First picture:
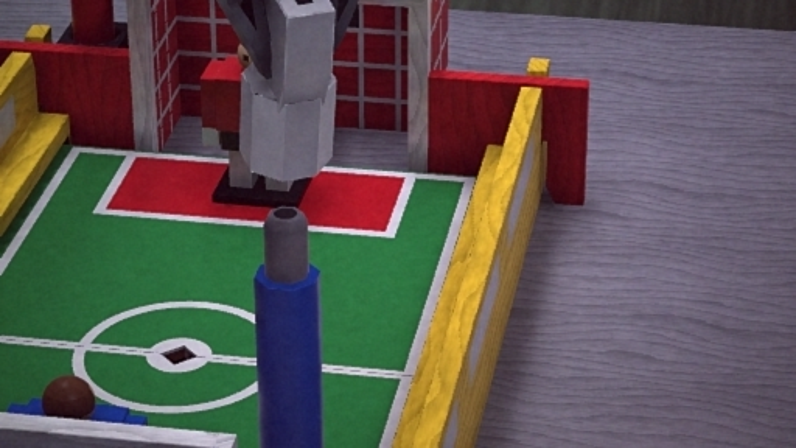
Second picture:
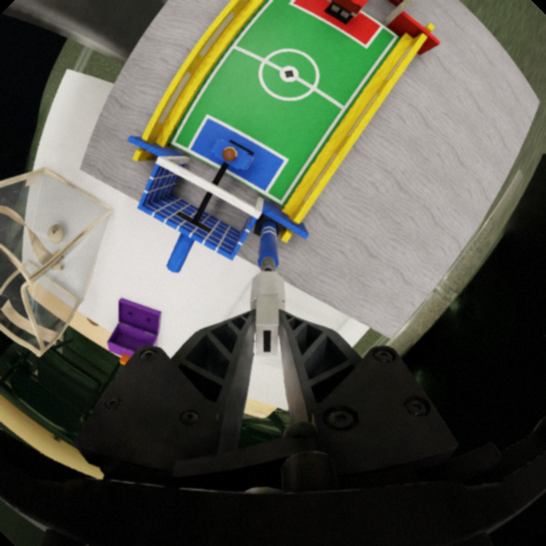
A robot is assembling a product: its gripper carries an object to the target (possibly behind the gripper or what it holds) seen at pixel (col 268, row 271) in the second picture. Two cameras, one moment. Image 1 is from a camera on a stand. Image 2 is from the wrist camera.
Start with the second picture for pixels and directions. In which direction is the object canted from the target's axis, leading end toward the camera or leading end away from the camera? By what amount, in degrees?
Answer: 11° toward
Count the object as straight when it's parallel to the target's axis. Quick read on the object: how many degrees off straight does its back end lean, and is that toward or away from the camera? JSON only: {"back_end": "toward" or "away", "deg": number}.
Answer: {"back_end": "away", "deg": 11}
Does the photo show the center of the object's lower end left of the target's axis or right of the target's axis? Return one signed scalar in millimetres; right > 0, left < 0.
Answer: 0
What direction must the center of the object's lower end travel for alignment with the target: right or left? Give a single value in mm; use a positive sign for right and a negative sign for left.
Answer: 0
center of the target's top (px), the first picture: [285, 213]
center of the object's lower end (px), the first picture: [285, 154]
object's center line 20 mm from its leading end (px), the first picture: [289, 66]
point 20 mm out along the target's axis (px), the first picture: [282, 118]
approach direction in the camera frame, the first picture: [0.00, 0.88, 0.48]
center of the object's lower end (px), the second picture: [268, 283]
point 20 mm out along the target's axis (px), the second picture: [267, 289]
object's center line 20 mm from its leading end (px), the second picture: [267, 310]
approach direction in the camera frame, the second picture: [-0.01, -0.42, 0.91]
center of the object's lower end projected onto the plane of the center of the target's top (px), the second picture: [268, 273]
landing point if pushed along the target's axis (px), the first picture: [287, 215]
